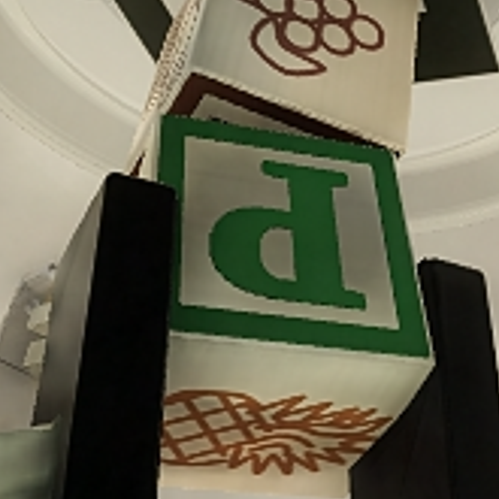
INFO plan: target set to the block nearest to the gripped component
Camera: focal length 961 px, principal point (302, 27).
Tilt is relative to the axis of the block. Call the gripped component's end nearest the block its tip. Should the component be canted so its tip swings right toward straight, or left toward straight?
Right
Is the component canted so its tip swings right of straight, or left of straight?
Left
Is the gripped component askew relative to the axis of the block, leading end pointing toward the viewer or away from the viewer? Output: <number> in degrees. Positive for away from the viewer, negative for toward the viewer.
9.7
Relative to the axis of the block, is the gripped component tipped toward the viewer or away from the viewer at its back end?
Toward
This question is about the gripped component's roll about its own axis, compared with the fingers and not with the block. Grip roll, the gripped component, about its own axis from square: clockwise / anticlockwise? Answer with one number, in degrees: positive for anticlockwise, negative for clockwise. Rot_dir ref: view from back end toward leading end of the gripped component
8.5
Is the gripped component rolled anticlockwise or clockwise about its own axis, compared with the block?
Anticlockwise
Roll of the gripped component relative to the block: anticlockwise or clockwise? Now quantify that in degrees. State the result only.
Anticlockwise, 8.0°
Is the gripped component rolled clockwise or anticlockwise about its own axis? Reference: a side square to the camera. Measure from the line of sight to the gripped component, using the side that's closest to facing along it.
Clockwise
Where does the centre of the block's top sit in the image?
(255, 170)
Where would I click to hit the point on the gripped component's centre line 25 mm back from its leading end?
(254, 388)
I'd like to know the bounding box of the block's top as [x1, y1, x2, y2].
[117, 66, 410, 254]
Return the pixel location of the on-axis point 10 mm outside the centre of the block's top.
(241, 236)
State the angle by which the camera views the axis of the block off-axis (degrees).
56.2°
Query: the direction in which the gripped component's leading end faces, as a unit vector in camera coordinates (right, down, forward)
[-0.07, -0.63, 0.77]
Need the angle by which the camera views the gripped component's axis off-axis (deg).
49.6°
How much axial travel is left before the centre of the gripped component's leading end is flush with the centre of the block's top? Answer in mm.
5.6 mm
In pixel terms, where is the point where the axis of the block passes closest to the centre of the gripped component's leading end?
(247, 206)
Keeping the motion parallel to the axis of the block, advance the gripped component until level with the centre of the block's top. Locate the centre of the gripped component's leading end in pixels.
(256, 171)
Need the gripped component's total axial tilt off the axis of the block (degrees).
14.2°
